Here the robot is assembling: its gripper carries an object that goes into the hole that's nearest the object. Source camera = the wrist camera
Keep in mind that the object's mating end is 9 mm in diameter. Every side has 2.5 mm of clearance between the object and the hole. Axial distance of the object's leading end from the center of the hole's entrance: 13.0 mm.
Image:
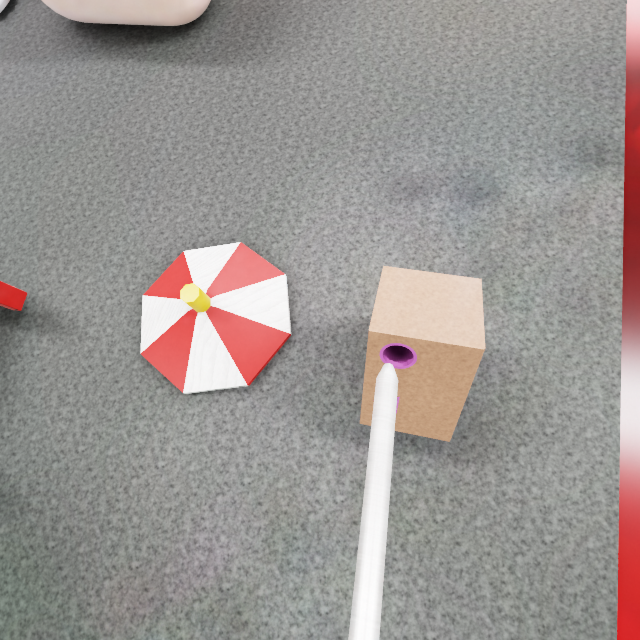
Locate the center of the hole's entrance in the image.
(398, 356)

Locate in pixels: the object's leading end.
(388, 365)

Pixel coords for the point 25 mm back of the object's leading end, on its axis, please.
(383, 420)

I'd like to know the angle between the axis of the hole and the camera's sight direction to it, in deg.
47

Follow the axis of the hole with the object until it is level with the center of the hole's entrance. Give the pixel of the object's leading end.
(392, 343)

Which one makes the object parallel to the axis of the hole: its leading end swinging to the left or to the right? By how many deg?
3 deg right

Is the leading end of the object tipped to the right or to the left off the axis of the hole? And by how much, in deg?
3 deg left

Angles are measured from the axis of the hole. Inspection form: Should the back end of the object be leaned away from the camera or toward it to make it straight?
The back end should be leaned 11° toward the camera.

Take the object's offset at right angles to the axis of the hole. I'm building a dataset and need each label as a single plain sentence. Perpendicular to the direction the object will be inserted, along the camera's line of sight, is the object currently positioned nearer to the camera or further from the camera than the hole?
It is positioned nearer to the camera.
